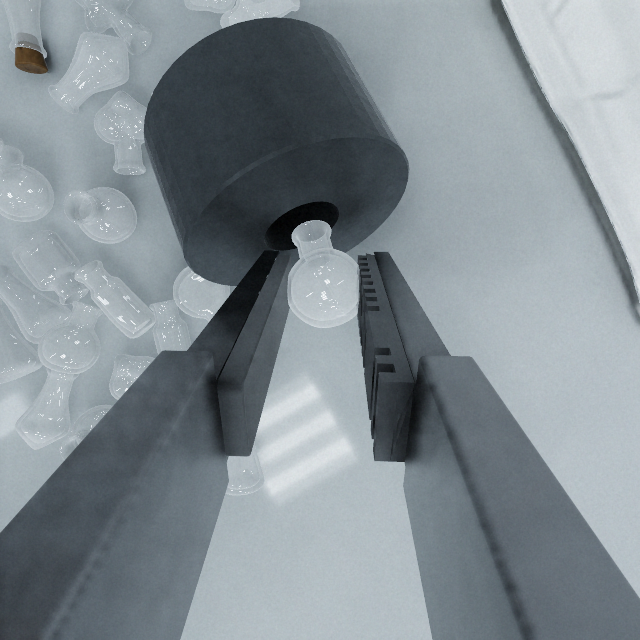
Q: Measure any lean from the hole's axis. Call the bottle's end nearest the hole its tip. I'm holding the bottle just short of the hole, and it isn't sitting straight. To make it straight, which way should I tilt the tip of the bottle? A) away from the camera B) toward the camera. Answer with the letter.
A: B
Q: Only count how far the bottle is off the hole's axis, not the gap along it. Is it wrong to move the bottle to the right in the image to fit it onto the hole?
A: Yes
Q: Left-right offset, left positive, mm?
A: -1.5 mm
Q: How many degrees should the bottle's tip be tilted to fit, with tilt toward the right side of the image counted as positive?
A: -9°
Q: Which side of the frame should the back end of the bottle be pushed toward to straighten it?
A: Right
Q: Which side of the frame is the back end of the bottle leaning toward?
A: Left
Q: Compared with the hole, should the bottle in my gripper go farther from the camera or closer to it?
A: It should go farther from the camera.
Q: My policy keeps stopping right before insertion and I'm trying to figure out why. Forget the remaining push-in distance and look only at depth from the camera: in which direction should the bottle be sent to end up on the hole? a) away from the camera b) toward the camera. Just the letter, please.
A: a
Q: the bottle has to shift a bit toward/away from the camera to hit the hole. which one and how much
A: away, 1.6 mm
